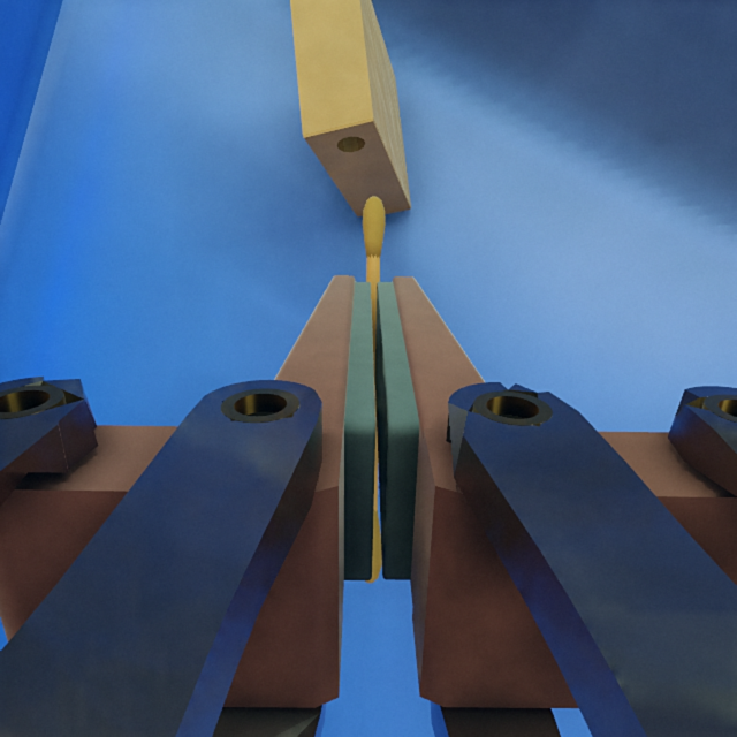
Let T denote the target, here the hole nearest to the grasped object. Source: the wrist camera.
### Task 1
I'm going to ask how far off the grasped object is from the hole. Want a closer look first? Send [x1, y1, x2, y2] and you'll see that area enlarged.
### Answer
[200, 110, 470, 380]
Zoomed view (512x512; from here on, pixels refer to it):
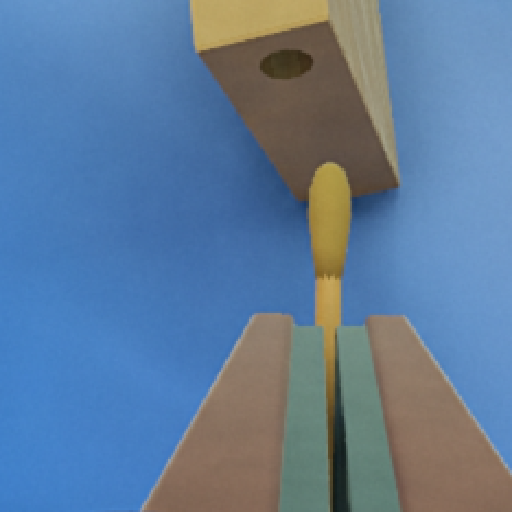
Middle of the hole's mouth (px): (286, 64)
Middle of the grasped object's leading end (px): (330, 165)
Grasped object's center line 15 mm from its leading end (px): (328, 295)
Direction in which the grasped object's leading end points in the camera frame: [0.01, -0.99, 0.15]
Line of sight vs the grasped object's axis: 65 deg
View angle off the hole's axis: 59 deg
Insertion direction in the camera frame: [-0.10, -0.98, 0.15]
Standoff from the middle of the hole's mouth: 13 mm
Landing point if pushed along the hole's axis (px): (317, 54)
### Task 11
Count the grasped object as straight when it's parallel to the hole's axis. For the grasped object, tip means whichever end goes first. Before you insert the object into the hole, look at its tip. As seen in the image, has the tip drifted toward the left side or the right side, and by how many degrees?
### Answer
The right side, 7 degrees
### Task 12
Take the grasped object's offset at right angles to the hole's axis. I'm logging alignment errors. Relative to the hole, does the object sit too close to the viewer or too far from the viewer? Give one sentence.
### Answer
It sits too close to the viewer.
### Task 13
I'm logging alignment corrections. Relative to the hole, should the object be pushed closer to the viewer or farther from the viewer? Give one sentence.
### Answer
It should be pushed farther from the viewer.
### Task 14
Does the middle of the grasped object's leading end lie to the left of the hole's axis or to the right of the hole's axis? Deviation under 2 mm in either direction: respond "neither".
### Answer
Right
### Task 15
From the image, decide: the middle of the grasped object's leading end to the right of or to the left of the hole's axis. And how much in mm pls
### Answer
4 mm right
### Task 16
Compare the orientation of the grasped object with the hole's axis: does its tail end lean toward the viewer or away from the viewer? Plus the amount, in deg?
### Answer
0 deg
